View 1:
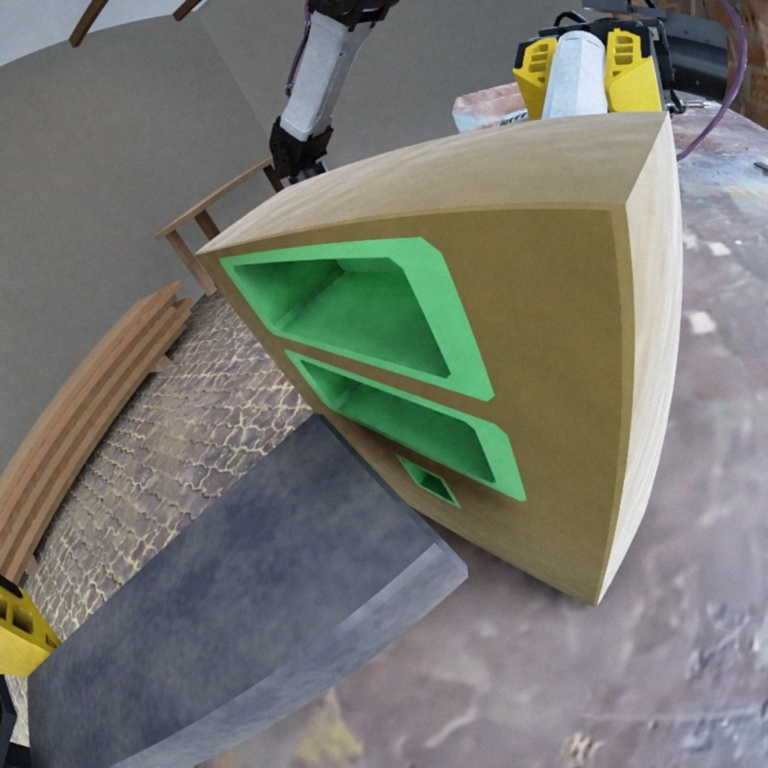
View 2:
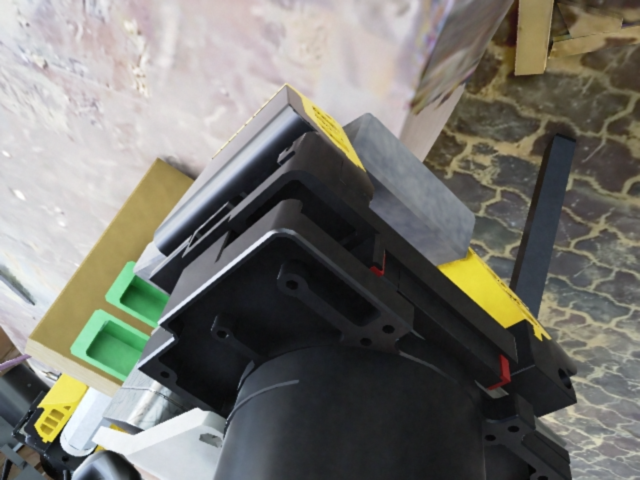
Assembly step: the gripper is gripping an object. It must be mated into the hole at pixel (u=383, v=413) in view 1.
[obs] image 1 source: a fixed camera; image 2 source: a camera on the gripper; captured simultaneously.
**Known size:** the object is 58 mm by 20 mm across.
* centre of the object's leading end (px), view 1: [384, 481]
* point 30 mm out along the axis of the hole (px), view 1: [298, 510]
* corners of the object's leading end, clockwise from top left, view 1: [316, 406], [446, 542], [475, 573], [351, 447]
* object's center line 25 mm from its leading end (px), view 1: [308, 548]
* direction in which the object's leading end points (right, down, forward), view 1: [0.74, -0.65, 0.18]
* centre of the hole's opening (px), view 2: [175, 312]
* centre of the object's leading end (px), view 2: [183, 286]
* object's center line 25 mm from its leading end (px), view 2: [204, 277]
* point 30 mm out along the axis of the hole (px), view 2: [190, 298]
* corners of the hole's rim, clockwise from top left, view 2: [138, 269], [229, 322], [212, 355], [117, 301]
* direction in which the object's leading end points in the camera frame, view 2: [-0.62, 0.25, 0.74]
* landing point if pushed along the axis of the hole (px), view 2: [177, 292]
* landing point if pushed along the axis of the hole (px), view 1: [413, 446]

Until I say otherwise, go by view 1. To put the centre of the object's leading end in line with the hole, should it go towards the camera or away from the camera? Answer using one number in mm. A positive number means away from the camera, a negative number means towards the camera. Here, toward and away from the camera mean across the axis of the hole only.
-4.9

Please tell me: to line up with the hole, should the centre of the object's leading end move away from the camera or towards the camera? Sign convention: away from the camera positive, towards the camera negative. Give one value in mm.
-4.9

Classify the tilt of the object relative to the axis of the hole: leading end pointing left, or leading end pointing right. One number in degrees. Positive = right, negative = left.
7

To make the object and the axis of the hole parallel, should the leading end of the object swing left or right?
left

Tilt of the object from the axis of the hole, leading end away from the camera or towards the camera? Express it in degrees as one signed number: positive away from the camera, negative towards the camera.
-9

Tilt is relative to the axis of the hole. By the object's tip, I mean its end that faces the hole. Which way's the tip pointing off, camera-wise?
Toward the camera.

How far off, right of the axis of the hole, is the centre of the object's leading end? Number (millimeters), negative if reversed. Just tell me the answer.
10.8

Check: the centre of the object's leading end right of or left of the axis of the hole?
right

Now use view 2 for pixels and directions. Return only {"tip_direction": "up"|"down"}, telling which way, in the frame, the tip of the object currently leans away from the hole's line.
{"tip_direction": "up"}
